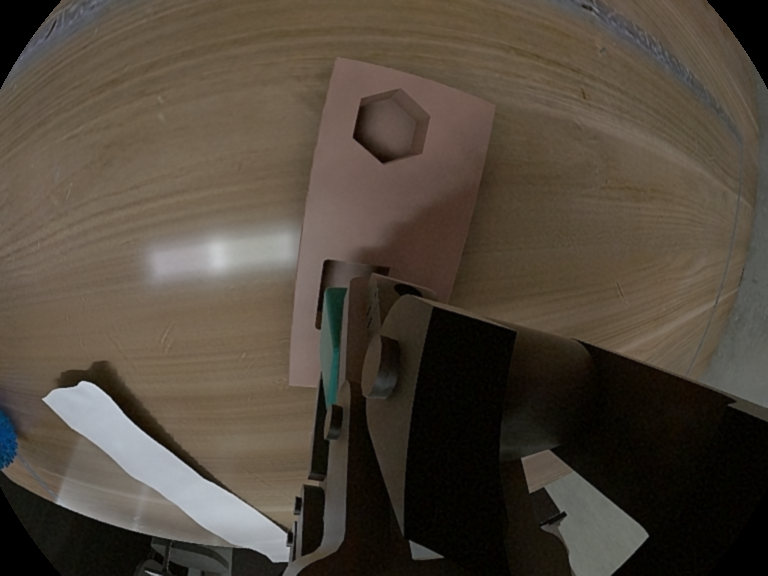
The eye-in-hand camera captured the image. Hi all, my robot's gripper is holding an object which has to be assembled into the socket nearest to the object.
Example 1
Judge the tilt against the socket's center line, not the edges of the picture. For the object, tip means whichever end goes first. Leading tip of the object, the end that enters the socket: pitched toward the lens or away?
Toward the lens
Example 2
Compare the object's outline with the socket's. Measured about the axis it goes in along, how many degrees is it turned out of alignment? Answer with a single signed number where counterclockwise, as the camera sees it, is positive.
+3 degrees
